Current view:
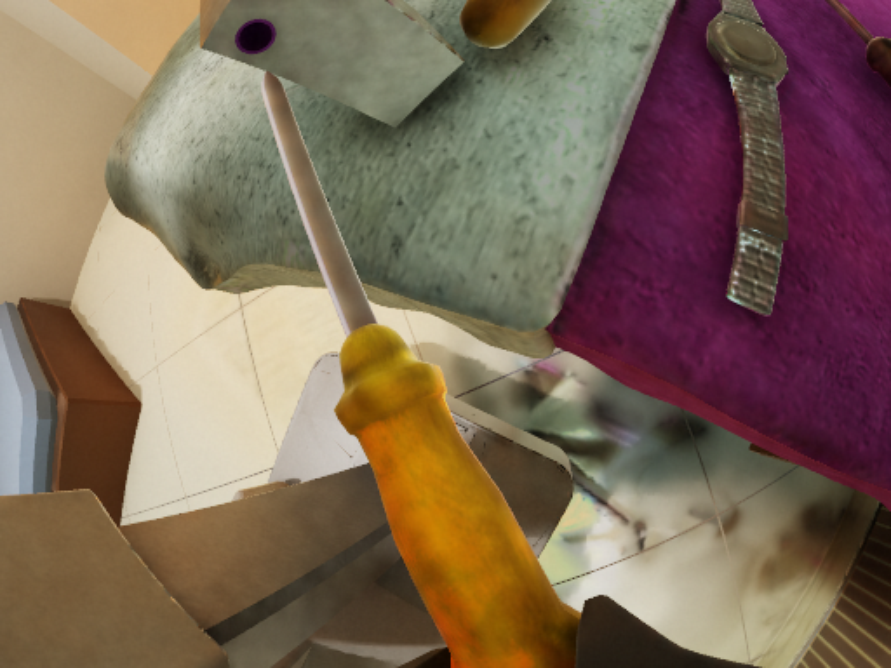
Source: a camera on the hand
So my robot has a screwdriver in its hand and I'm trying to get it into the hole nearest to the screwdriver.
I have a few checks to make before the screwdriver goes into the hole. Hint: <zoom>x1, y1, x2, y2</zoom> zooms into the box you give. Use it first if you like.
<zoom>170, 0, 350, 180</zoom>
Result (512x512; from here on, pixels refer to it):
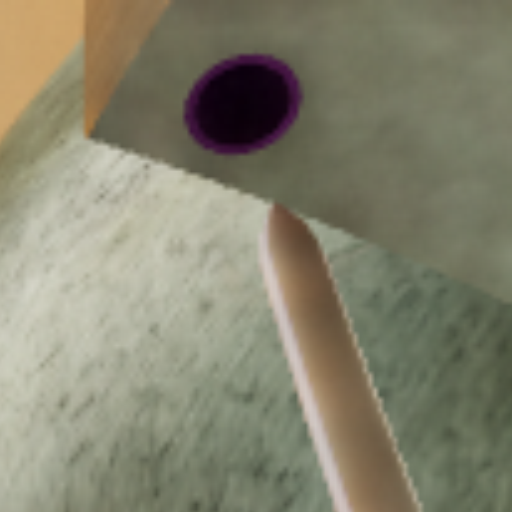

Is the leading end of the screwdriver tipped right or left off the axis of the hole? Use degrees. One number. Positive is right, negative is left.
0

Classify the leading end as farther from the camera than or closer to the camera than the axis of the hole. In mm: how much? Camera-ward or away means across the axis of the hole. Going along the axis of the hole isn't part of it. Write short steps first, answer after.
Leading end at x=275, y=207, hole at x=243, y=105
Gap along the axis ≈ 11.9 mm
Pushed straight in, it lands at x=258, y=148
Its miss has a component of 45.5 px farther from the camera
Scale that way ≈ 9.09 px/mm
Offset = 45.5 / 9.09 = 5.0 mm
Final answer: farther, 5.0 mm
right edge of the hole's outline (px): x=290, y=89
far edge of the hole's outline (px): x=253, y=143
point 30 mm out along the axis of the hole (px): x=291, y=273
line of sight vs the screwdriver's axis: 32°
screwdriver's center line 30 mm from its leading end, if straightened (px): x=342, y=421
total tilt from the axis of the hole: 1°
